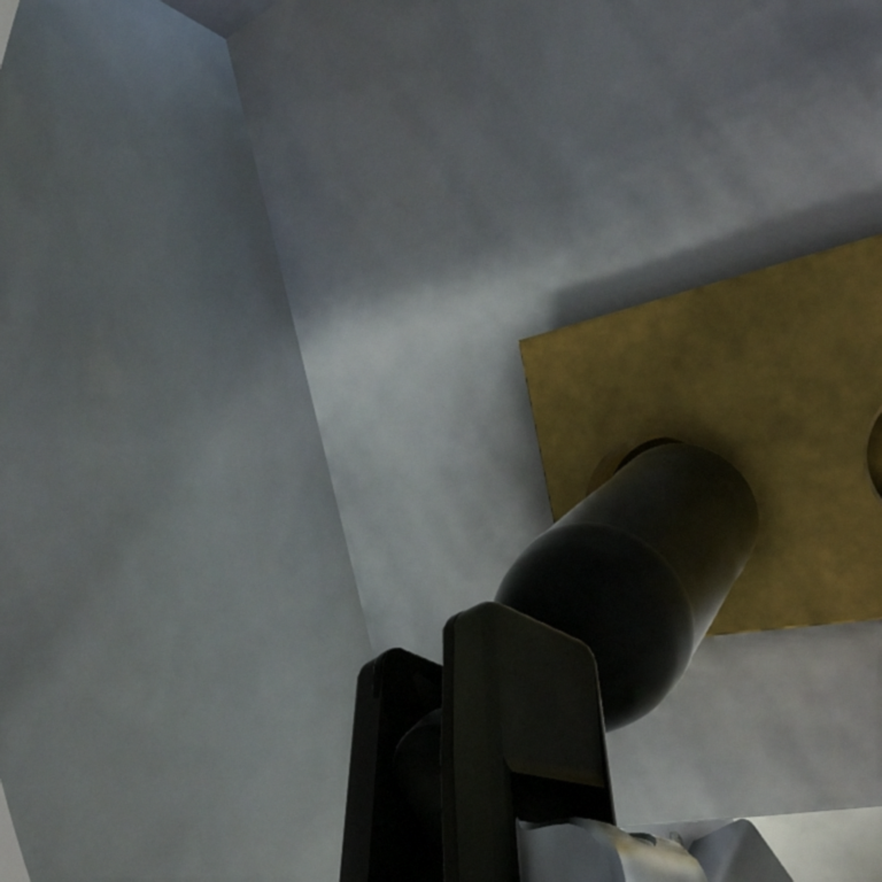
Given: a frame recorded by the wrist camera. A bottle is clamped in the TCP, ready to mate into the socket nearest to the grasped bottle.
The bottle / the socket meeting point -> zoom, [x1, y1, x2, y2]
[472, 350, 882, 760]
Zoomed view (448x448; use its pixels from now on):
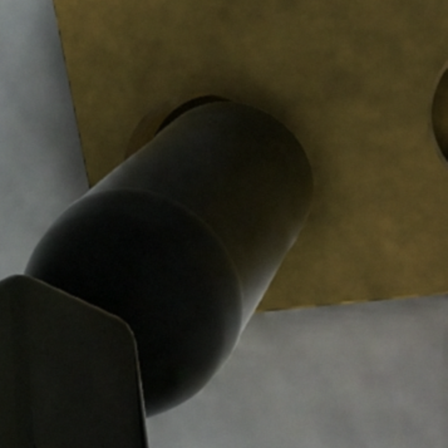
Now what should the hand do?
Tilt the bottle's tail end 14° up in the image, pivoting on its leading end. Move the bottle 9 mm left. Then guide it straight in.
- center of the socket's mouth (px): [198, 174]
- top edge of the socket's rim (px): [198, 93]
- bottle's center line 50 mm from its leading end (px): [151, 273]
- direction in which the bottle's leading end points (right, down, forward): [0.50, -0.24, 0.83]
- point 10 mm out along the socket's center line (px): [186, 177]
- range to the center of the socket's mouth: 20.8 cm
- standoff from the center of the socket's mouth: 9 mm
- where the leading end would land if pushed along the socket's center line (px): [243, 173]
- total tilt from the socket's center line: 14°
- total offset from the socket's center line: 9 mm
